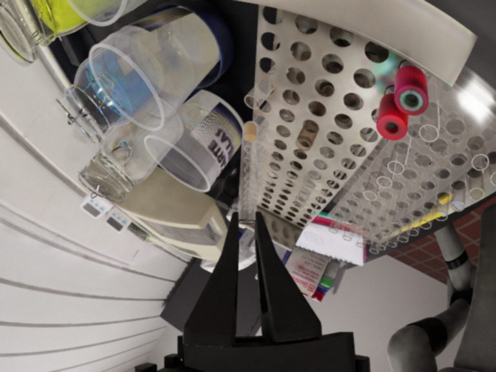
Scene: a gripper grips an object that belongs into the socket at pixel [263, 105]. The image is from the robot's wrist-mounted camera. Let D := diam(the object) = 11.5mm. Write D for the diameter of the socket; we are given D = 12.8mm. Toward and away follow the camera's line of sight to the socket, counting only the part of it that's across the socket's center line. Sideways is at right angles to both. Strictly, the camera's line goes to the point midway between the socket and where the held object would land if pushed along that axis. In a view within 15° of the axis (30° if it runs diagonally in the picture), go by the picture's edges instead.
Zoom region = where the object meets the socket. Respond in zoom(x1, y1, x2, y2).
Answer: zoom(180, 70, 290, 180)
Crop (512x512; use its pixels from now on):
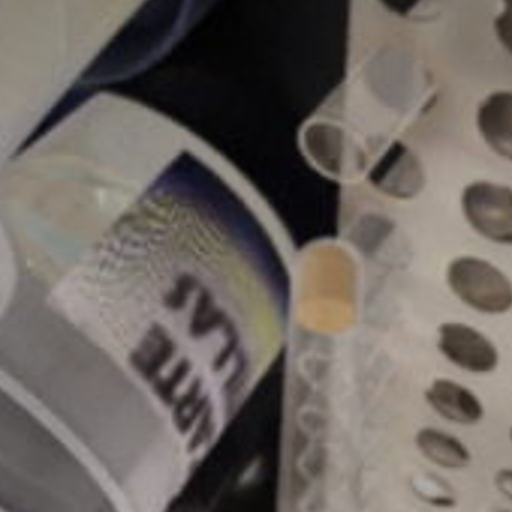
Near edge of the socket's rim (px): [405, 146]
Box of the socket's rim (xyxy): [354, 135, 424, 197]
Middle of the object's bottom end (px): [329, 245]
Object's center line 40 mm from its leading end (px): [320, 467]
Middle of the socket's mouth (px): [389, 167]
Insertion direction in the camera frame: [0.50, -0.78, 0.39]
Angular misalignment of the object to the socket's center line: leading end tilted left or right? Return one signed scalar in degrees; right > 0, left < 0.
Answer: -27
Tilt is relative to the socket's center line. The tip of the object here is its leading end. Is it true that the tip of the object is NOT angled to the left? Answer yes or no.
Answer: no
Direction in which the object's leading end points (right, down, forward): [0.04, -0.92, 0.38]
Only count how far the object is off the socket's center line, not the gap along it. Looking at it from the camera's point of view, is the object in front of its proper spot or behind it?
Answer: behind
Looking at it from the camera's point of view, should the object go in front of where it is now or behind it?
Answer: front
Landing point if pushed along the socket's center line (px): [373, 188]
